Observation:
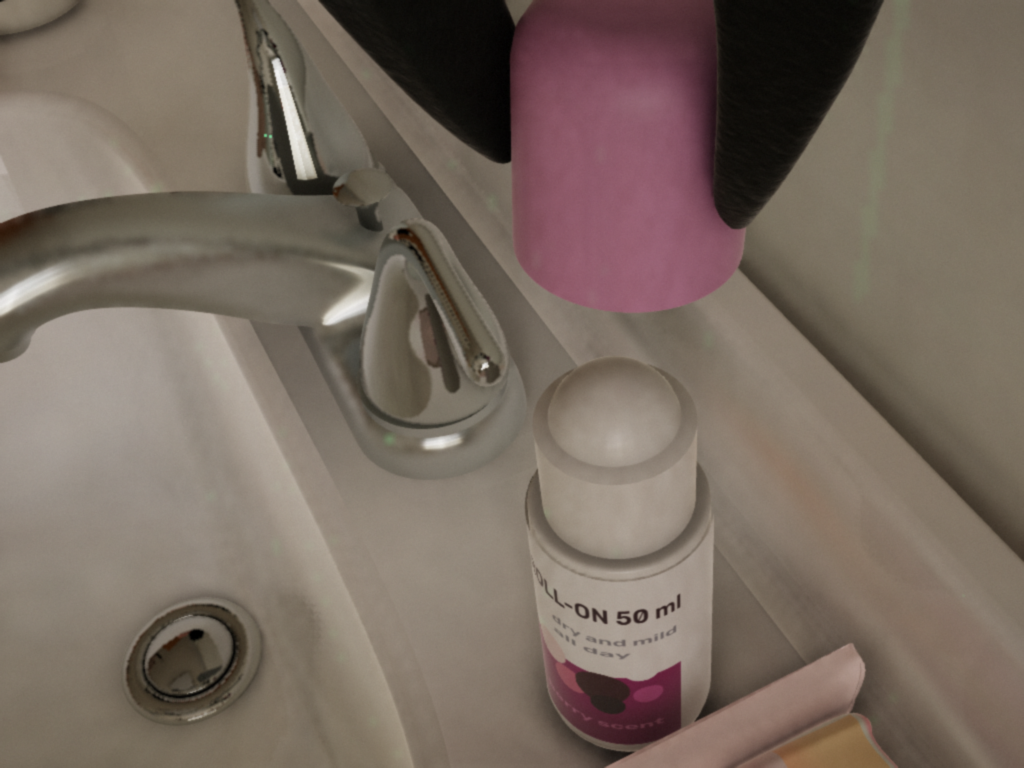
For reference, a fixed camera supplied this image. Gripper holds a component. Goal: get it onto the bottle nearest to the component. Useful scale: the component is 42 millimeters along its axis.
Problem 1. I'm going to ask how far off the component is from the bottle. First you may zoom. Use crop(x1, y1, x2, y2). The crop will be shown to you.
crop(410, 0, 890, 480)
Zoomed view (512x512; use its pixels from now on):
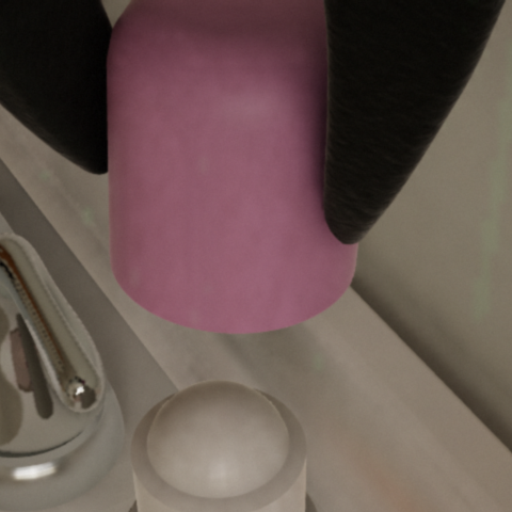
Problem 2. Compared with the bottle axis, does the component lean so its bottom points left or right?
Left
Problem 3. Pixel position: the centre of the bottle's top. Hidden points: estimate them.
(215, 403)
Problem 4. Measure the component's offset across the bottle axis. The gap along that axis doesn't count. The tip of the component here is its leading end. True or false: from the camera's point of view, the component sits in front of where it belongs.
False
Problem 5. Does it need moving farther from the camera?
No.
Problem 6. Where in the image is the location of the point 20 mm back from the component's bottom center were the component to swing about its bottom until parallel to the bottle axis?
(228, 148)
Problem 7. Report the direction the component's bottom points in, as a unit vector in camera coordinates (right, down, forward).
[0.02, 0.73, 0.68]
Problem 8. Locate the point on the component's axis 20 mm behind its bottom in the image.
(237, 140)
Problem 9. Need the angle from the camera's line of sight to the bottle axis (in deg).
42°
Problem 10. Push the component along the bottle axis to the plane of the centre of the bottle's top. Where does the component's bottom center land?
(236, 397)
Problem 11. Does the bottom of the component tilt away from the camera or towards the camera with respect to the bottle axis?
Towards
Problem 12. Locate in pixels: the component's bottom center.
(231, 256)
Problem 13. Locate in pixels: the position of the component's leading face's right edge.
(355, 256)
